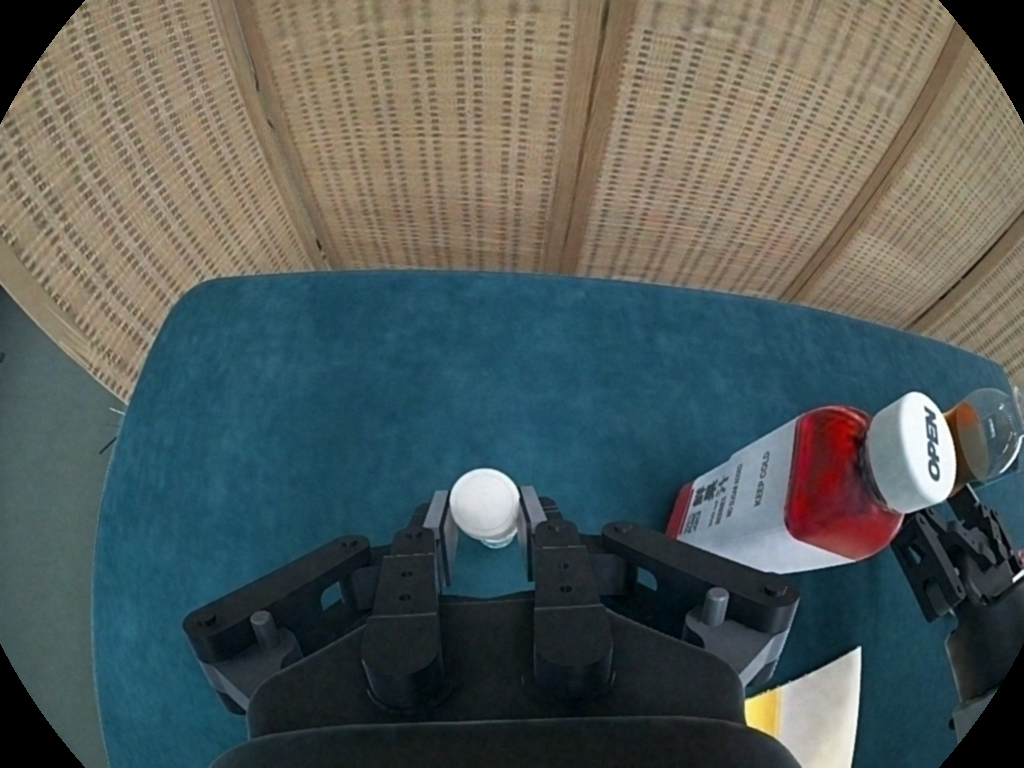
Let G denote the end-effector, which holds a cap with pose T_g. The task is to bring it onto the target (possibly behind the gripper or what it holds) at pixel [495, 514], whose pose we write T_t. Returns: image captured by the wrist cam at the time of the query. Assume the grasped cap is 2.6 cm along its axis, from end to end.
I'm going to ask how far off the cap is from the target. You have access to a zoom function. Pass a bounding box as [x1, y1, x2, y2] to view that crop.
[440, 440, 550, 550]
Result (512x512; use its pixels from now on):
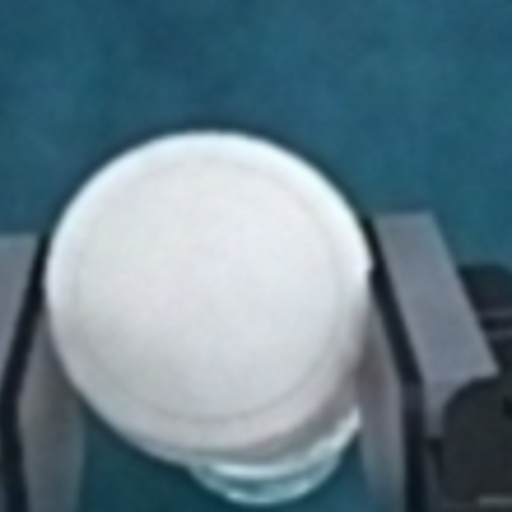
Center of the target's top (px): [257, 346]
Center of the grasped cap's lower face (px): [210, 328]
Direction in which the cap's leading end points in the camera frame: [-0.06, 0.42, 0.91]
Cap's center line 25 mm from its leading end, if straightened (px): [199, 284]
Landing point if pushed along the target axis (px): [215, 346]
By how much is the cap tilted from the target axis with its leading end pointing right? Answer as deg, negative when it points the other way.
-2
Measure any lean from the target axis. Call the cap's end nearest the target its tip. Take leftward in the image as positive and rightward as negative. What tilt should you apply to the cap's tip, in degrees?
-2°
